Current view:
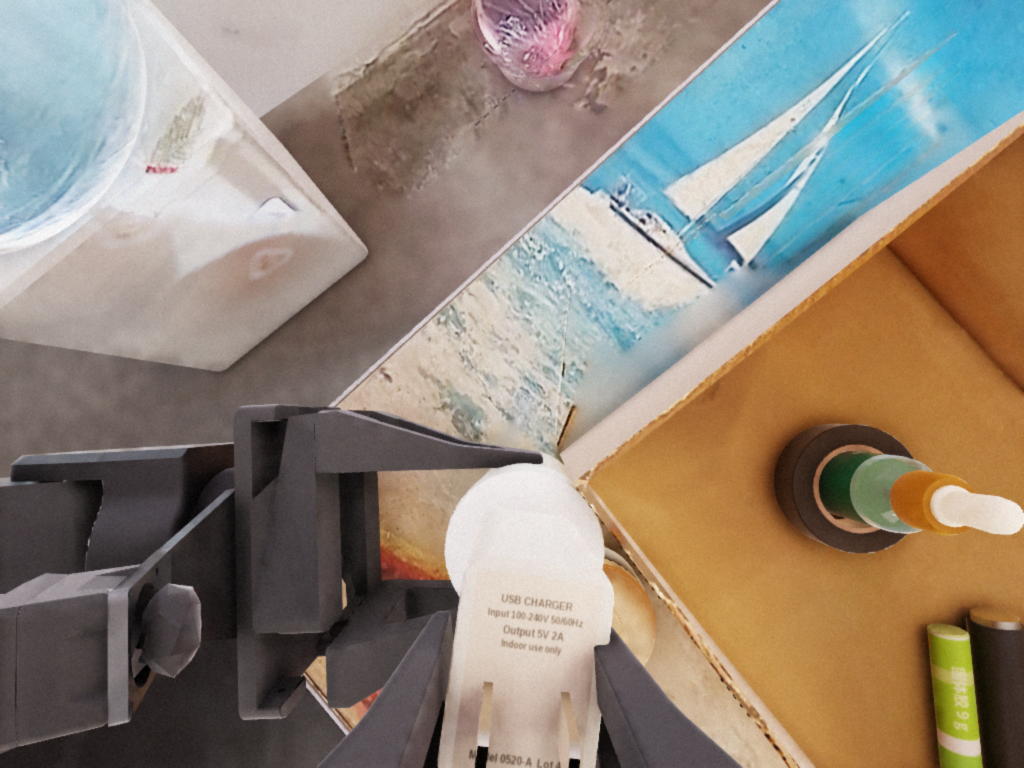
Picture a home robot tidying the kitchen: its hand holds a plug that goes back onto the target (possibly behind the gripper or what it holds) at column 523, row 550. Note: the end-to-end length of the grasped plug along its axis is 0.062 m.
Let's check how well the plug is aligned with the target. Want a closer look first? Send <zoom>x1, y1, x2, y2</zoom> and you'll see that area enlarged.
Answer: <zoom>310, 308, 770, 768</zoom>
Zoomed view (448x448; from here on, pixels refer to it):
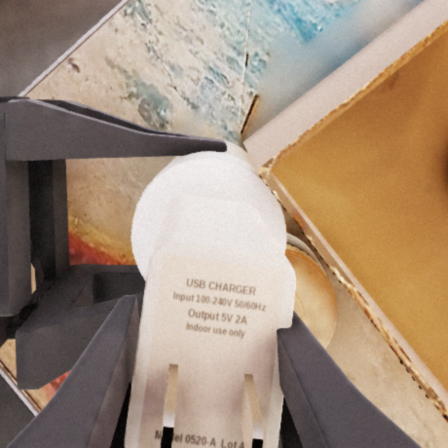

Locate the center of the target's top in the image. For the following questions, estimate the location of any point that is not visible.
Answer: [208, 236]

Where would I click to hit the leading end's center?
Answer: [204, 271]

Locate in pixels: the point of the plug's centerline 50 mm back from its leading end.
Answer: [212, 370]

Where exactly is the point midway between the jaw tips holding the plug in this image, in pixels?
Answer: [200, 315]

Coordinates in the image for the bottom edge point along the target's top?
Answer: [208, 316]

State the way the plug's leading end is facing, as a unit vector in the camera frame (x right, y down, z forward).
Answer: [-0.01, 0.08, 1.00]

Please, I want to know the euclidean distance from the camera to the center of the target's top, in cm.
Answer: 16.6 cm

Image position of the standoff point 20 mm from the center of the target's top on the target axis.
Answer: [206, 254]

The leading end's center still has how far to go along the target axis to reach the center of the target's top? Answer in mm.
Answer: Can't tell exactly when looking along the axis: about 15 to 33 mm. A look from the side would help.

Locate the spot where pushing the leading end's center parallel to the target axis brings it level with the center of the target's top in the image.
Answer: [207, 243]

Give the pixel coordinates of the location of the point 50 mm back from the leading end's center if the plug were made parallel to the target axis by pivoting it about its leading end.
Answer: [194, 371]

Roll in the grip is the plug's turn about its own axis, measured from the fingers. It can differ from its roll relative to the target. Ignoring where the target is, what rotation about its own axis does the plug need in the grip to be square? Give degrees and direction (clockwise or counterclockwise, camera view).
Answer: 9° counterclockwise

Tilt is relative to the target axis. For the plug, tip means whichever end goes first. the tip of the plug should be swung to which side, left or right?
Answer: right

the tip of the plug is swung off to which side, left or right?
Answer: left

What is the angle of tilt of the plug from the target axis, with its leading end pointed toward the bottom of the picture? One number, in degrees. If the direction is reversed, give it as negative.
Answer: 0

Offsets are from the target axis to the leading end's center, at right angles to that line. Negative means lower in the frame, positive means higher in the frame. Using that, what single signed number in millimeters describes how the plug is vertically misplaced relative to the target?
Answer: -2 mm

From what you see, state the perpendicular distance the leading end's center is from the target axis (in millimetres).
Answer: 2 mm

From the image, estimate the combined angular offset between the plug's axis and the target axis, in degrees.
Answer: 3°
